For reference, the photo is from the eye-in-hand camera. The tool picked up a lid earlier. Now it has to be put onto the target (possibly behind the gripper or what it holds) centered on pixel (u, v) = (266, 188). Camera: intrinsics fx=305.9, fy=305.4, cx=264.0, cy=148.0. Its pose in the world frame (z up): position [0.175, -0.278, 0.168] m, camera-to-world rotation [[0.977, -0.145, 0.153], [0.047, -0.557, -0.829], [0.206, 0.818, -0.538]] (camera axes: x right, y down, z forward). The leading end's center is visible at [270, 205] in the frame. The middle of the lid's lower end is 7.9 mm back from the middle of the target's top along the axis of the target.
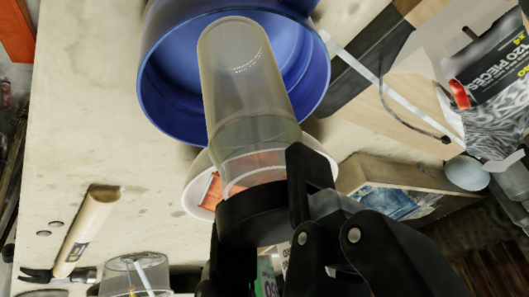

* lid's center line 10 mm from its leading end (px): [275, 226]
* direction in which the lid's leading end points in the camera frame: [-0.21, -0.82, 0.52]
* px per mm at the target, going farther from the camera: 0.9
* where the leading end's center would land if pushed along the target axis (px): [266, 190]

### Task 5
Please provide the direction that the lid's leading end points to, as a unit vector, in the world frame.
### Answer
[-0.01, 0.01, -1.00]

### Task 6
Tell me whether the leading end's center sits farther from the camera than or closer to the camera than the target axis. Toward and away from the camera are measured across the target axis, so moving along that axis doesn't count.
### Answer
farther

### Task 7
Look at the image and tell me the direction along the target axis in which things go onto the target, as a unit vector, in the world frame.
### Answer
[0.00, 0.00, -1.00]

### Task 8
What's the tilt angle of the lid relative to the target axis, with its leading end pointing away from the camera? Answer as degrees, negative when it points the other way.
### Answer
-1

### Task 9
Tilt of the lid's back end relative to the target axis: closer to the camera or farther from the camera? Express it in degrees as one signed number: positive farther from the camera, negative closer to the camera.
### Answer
+1
